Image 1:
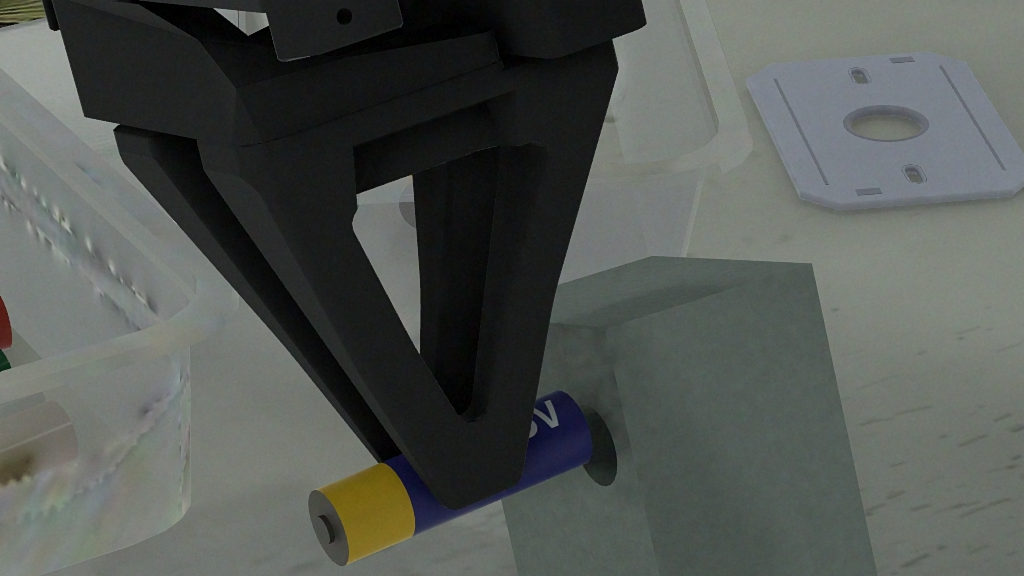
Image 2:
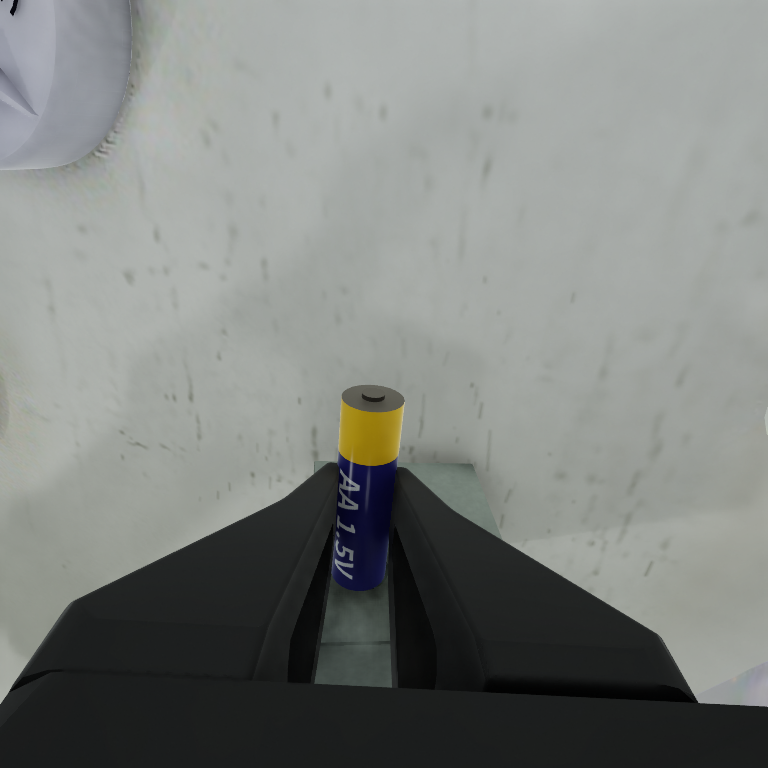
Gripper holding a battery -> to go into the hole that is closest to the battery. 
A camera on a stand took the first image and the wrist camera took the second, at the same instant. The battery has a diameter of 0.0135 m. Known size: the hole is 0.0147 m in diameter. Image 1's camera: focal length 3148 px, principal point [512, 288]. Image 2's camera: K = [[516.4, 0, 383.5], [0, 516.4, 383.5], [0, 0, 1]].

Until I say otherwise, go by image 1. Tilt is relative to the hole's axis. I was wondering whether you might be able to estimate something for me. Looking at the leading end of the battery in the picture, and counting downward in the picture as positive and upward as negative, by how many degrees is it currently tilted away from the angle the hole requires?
-4°

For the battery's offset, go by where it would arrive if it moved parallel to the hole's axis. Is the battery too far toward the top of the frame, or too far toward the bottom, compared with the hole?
Too far toward the top

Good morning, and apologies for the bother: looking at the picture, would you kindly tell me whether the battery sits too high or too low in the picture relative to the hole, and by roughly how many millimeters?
Too high, by 4 mm

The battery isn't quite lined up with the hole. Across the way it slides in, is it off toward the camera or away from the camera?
toward
